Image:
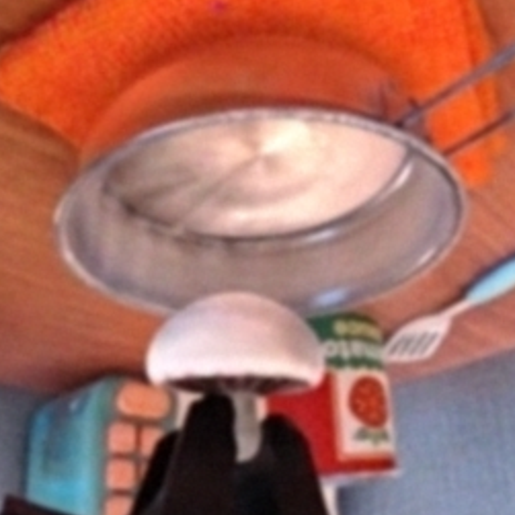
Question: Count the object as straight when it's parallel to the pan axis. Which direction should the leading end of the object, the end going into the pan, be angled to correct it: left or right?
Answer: left

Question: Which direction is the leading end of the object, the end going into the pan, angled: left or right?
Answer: right

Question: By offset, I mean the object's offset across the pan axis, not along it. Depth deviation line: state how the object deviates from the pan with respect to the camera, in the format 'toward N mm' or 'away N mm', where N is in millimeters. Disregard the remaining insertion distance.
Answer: away 16.2 mm

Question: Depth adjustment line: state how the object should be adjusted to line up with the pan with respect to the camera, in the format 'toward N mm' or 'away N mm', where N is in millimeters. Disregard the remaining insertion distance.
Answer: toward 16.2 mm

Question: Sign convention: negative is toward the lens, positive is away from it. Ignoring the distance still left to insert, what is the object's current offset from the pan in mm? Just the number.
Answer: 16.2

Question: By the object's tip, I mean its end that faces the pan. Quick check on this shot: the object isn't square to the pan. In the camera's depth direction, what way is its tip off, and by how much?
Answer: Toward the camera, 6.6°

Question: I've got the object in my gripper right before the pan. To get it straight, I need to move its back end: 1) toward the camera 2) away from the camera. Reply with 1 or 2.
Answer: 1

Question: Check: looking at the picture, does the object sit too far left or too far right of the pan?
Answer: Too far left

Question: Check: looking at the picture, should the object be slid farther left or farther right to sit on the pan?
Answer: Farther right
